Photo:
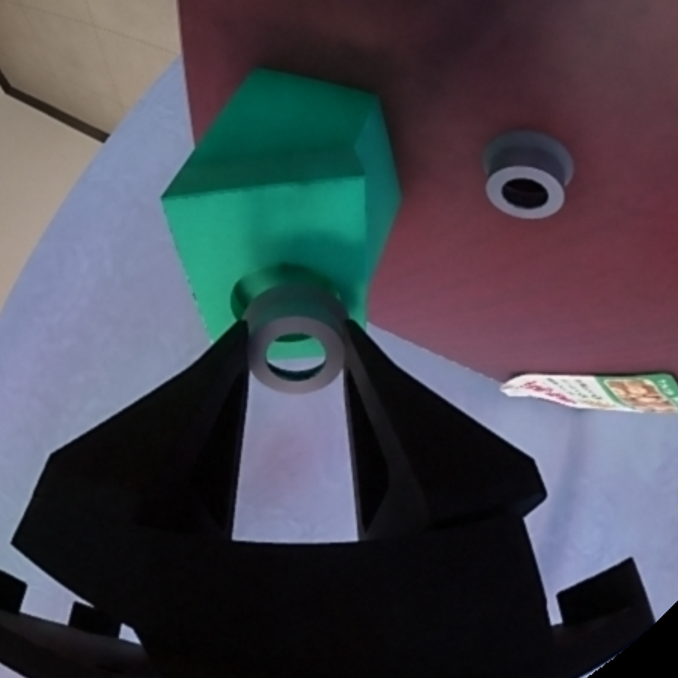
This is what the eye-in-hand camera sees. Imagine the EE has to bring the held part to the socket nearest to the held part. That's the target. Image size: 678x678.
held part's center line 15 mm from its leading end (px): (295, 358)
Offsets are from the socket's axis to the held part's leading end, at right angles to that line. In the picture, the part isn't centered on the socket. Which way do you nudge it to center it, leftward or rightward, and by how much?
Leftward, 4 mm
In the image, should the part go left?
Yes
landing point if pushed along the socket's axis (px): (296, 316)
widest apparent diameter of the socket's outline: 110 px
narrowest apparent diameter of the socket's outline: 79 px
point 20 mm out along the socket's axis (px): (283, 350)
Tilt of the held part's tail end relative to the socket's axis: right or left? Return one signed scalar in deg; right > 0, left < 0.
0
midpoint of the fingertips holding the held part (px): (296, 334)
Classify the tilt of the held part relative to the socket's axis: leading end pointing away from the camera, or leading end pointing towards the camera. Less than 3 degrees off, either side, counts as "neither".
away
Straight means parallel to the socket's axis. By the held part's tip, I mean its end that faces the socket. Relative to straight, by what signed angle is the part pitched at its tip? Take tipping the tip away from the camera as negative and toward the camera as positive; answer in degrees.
-15°
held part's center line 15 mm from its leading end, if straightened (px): (295, 366)
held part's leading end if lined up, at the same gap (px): (284, 322)
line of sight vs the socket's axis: 44 degrees
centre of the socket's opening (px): (285, 306)
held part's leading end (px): (296, 332)
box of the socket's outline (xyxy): [230, 262, 340, 342]
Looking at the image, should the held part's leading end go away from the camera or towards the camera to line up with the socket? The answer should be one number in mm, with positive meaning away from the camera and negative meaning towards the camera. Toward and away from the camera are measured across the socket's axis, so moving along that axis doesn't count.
-5
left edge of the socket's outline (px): (230, 304)
